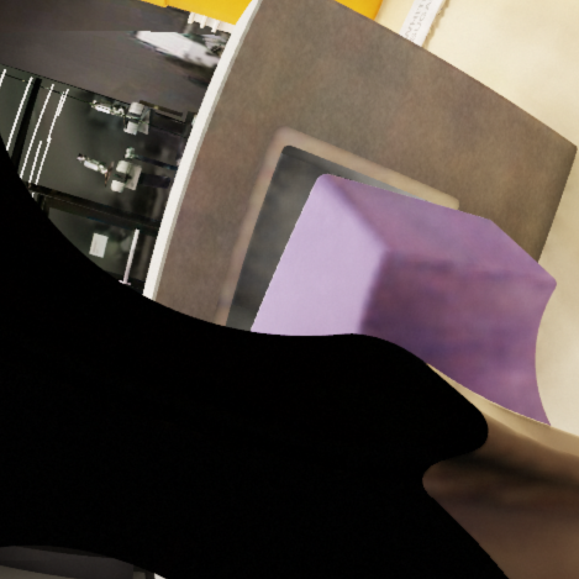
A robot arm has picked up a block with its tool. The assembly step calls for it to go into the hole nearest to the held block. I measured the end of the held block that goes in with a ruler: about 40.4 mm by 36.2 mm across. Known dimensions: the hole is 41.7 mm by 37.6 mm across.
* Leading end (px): (361, 298)
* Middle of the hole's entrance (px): (336, 278)
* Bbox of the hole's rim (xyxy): [216, 143, 447, 385]
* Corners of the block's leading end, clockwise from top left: (318, 168), (491, 216), (389, 375), (227, 382)
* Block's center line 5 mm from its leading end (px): (375, 318)
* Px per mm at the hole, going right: 4.8
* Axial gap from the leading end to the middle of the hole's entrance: 15 mm
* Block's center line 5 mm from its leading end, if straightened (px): (374, 307)
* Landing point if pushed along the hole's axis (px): (331, 274)
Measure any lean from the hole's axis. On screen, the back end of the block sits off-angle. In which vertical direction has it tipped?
Down
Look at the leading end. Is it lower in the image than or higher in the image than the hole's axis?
Higher
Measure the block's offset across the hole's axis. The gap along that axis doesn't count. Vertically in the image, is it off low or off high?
High
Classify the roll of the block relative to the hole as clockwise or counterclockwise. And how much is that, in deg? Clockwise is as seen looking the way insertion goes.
Counterclockwise, 4°
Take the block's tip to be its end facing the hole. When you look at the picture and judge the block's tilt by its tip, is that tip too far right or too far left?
The tip is too far left.
